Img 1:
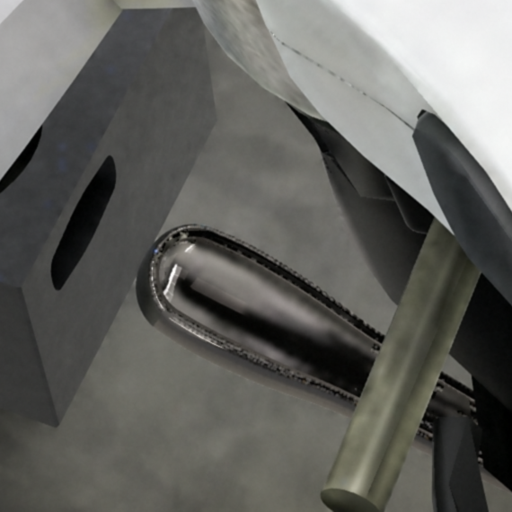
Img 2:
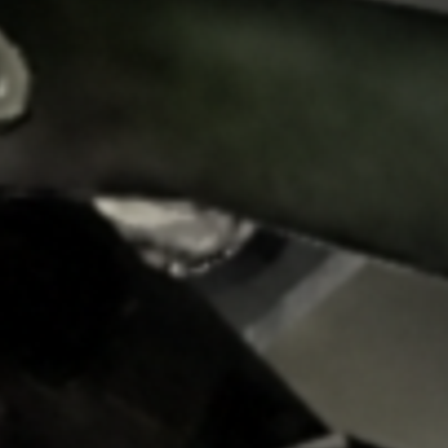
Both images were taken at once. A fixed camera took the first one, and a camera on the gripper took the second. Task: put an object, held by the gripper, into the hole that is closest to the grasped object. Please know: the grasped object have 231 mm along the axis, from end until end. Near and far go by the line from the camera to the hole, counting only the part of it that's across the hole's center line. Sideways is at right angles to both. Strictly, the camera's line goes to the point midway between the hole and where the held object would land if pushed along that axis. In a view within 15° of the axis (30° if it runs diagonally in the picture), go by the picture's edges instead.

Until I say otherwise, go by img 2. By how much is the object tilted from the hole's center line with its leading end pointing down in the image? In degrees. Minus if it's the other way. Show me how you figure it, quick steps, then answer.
Leading end at (225, 228)
10 mm back along its center line: (183, 211)
If it were straight, that would be at (201, 235)
The difference has a component of 28.0 px up in the image
At about 7.98 px/mm, that's 28.0 / 7.98 = 3.5 mm
Its back end leans asin(3.5 / 10) = 20° that way, so its leading end points down in the image
=> 20
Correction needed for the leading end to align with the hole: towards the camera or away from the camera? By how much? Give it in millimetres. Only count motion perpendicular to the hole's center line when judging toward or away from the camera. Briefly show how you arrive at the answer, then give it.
Img 2: leading end at (225, 228), hole at (236, 230)
Img 1: leading end at (144, 256), hole at (84, 222)
Let g be the gap along the axis, d the offset away from img 2's camera, and s the offset downward in img 2
s ≈ -0.5 mm
In img 2 it looks 1.3 mm out along the axis: 0.33 g + 0.94 d = 1.3
In img 1 it looks 10.9 mm out along the axis: 0.95 g + 0.26 d - 0.2 s = 10.9
Solving: g = 12.2 mm, d = -2.9 mm
=> 2.9 mm away
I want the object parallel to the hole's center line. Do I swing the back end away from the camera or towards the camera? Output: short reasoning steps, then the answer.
Leading end at (225, 228)
10 mm back along its center line: (183, 211)
If it were straight, that would be at (201, 235)
The difference has a component of 11.1 px away from the camera
At about 6.89 px/mm, that's 11.1 / 6.89 = 1.6 mm
Its back end leans asin(1.6 / 10) = 9° that way, so its leading end points towards the camera
=> towards
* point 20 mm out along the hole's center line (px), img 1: (195, 259)
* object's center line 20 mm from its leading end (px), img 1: (252, 315)
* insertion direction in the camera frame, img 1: [-0.91, -0.30, 0.27]
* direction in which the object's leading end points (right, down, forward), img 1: [-0.88, -0.47, -0.08]
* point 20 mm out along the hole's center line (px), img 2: (189, 242)
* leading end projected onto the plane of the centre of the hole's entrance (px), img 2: (252, 222)
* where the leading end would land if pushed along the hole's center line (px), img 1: (76, 234)
